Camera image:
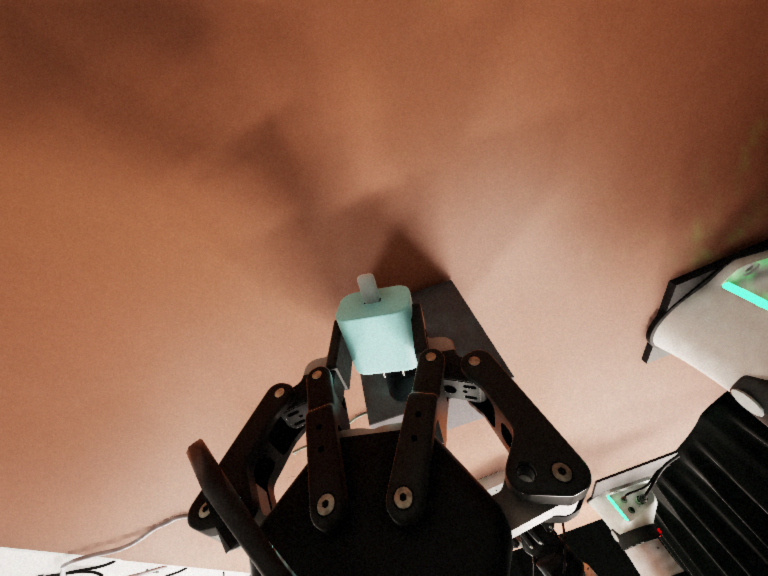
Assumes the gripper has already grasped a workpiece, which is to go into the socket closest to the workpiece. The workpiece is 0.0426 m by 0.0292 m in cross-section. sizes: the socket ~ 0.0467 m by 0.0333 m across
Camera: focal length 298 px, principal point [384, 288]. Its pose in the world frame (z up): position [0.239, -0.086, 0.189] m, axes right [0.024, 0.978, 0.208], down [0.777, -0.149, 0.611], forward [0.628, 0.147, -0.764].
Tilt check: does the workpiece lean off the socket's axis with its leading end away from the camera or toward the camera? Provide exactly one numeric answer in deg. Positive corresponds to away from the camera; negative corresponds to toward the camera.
-12
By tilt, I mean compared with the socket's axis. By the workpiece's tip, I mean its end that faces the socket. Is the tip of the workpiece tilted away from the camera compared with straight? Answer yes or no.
no
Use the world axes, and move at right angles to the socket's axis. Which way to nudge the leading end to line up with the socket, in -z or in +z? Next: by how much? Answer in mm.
-z, 5 mm
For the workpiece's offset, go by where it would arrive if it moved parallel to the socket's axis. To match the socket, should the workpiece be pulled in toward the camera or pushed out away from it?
Pushed out
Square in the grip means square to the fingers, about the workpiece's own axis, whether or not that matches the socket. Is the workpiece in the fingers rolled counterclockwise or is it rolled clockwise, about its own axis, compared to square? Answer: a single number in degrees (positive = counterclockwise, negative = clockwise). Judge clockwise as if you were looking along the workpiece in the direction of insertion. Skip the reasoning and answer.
-3
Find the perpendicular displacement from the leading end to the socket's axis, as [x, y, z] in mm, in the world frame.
[-3.3, 14.8, -5.3]
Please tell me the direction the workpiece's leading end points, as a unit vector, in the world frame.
[0.96, 0.17, 0.21]
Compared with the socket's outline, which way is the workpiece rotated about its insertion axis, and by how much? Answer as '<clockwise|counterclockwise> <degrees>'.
clockwise 15
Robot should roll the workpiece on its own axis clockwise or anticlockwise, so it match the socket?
anticlockwise
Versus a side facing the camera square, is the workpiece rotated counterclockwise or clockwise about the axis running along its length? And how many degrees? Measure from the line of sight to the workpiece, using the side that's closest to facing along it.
clockwise, 16°
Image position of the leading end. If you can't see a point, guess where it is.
[394, 373]
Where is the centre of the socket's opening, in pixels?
[418, 373]
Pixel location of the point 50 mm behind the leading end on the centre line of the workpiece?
[375, 312]
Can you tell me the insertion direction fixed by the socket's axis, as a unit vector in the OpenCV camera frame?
[0.24, 0.73, 0.65]
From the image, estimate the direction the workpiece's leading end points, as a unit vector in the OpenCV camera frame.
[0.24, 0.85, 0.47]
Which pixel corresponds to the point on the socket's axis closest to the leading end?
[414, 359]
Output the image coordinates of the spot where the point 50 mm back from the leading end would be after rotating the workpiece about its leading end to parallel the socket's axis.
[375, 324]
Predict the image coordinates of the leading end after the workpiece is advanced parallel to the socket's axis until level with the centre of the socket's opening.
[399, 386]
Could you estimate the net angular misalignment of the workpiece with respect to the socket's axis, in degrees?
12°
